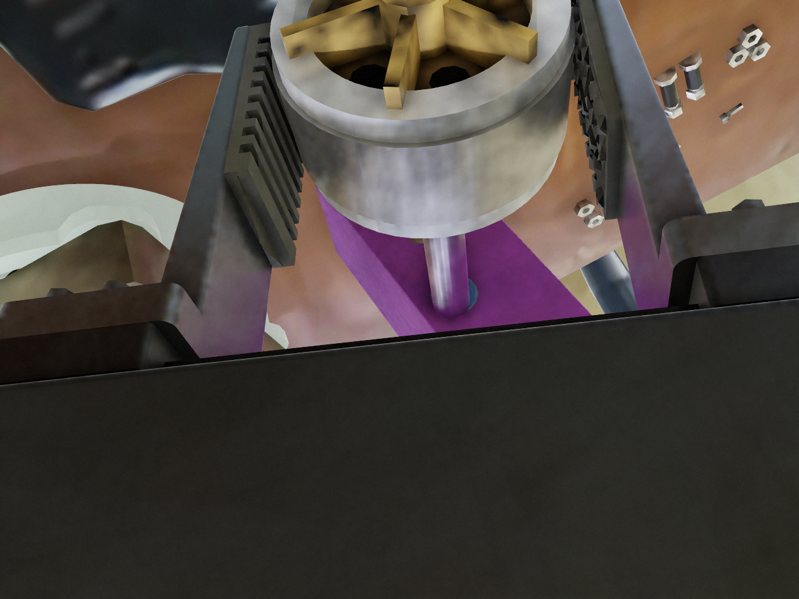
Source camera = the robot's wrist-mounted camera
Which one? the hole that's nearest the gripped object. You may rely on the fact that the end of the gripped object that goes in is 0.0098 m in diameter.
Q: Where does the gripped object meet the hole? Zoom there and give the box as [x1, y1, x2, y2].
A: [360, 230, 500, 370]
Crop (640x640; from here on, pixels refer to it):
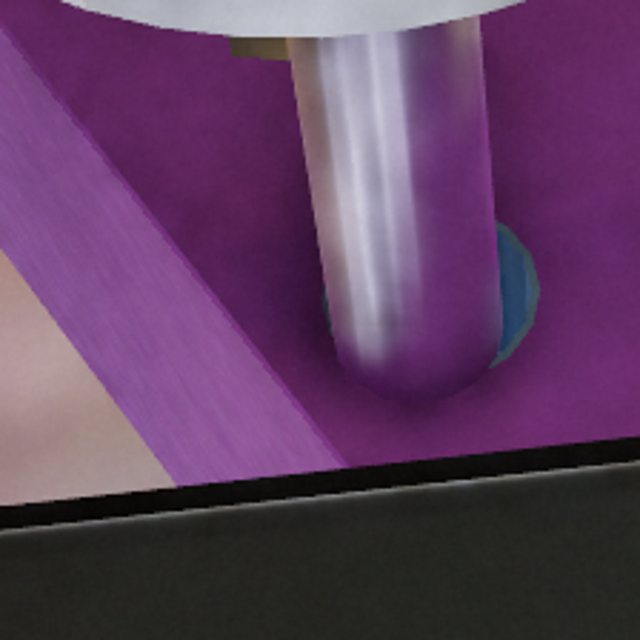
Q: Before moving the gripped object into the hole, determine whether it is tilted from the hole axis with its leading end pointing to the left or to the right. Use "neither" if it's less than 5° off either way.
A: neither
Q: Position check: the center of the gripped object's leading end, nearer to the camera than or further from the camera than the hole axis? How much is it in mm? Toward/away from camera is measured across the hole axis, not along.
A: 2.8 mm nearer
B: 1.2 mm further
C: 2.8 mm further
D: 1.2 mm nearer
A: A
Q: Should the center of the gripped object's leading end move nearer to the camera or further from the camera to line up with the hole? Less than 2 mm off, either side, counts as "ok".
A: further
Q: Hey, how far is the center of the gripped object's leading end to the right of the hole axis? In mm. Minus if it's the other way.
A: -1.0
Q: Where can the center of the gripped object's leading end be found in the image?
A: (417, 330)
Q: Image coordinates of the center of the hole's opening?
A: (430, 293)
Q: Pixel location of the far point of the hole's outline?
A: (421, 210)
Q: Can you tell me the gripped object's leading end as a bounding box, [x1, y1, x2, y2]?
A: [334, 260, 501, 402]
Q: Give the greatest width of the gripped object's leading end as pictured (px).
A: 169 px
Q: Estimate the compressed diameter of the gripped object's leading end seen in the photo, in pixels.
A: 142 px
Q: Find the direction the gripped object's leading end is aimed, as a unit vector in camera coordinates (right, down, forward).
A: [0.12, 0.53, 0.84]
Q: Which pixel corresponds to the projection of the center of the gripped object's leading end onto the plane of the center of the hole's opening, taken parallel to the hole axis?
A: (418, 334)
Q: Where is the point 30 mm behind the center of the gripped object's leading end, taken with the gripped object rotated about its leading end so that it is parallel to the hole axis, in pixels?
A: (383, 20)
